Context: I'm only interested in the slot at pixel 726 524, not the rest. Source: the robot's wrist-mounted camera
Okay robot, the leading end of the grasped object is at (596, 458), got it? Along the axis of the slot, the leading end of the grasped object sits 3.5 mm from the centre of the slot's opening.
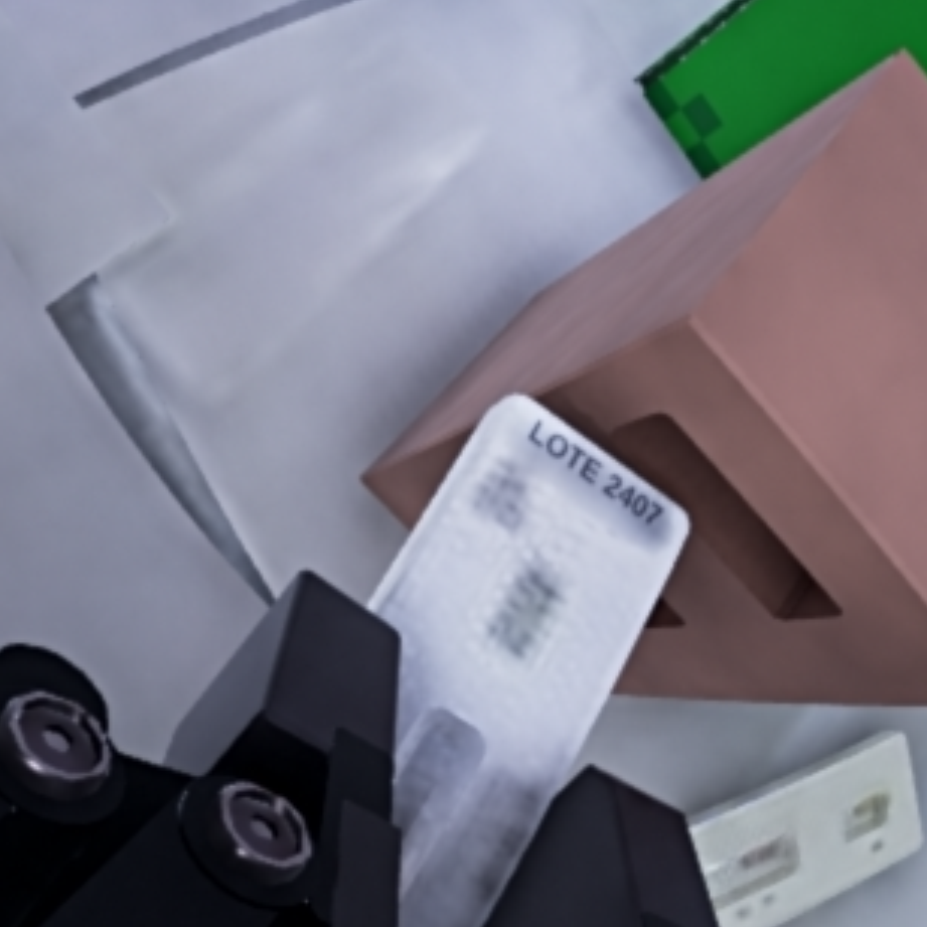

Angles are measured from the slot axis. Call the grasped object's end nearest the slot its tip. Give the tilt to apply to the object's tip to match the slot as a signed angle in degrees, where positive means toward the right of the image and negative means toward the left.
+10°
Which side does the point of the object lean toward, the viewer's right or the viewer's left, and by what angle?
The viewer's left, 10°
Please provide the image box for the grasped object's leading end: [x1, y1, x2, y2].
[494, 383, 698, 526]
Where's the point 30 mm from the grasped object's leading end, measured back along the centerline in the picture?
(424, 764)
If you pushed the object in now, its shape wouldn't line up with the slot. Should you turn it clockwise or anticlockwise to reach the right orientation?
Turn it clockwise.
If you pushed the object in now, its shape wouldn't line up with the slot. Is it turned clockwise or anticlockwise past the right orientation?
It's turned anticlockwise past it.
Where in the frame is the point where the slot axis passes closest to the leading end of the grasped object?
(705, 553)
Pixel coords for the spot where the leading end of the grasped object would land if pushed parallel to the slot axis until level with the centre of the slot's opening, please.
(619, 431)
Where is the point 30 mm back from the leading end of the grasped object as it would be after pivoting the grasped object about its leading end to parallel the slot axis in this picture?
(367, 724)
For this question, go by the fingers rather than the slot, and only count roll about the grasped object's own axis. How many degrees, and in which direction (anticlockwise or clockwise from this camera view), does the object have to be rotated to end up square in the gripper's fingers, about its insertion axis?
6°, clockwise
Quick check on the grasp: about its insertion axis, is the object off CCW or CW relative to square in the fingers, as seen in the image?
CCW
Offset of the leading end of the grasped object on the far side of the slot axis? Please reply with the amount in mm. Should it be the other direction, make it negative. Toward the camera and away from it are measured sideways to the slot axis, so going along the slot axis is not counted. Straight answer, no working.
-1.5
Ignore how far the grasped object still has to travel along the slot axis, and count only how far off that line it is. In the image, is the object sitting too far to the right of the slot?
No
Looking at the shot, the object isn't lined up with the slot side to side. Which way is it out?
Left
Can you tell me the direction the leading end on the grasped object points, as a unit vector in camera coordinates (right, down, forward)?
[0.48, -0.74, 0.46]
